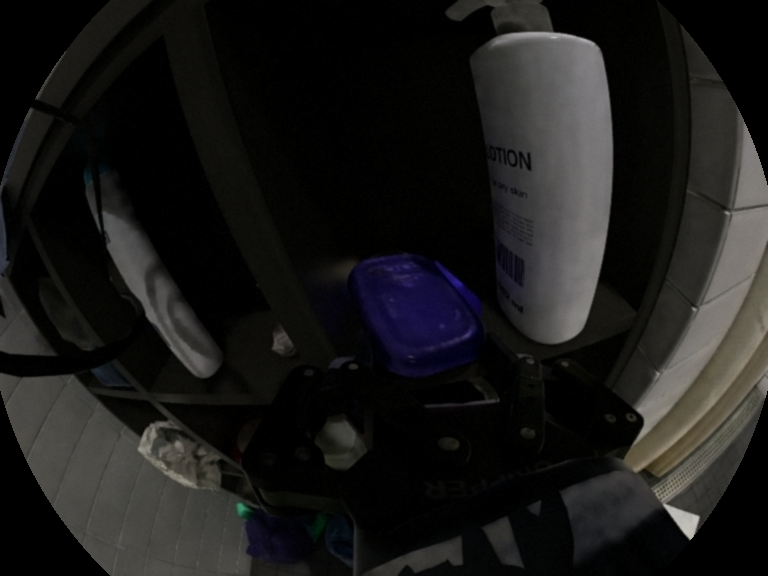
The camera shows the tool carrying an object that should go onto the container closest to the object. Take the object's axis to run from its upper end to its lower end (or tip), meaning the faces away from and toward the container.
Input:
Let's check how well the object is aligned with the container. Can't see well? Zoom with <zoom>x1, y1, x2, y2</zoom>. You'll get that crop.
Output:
<zoom>230, 220, 580, 570</zoom>
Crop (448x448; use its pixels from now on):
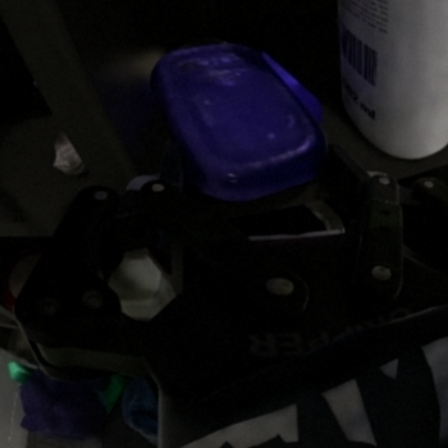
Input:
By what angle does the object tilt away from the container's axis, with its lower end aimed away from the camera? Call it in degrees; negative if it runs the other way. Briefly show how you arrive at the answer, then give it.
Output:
Lower end at (231, 110)
10 mm back along its center line: (233, 95)
If it were straight, that would be at (228, 95)
The difference has a component of 0.7 px closer to the camera
At about 1.17 px/mm, that's 0.7 / 1.17 = 0.6 mm
Its upper end leans asin(0.6 / 10) = 3° that way, so its lower end points farther from the camera
Final answer: +3
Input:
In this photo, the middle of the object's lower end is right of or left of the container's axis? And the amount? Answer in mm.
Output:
left, 6.2 mm
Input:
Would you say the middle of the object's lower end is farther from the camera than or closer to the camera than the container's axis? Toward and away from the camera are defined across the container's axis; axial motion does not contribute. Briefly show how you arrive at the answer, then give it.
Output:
Lower end at (231, 110), container at (239, 94)
Gap along the axis ≈ 14.5 mm
Pushed straight on, it lands at (236, 130)
Its miss has a component of 34.4 px closer to the camera
Scale that way ≈ 1.08 px/mm
Offset = 34.4 / 1.08 = 31.9 mm
Final answer: closer
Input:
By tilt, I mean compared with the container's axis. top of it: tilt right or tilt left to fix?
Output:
left
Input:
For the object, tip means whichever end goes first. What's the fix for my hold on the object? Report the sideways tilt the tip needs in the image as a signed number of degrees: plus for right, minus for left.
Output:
16°
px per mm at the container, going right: 1.6
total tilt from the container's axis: 16°
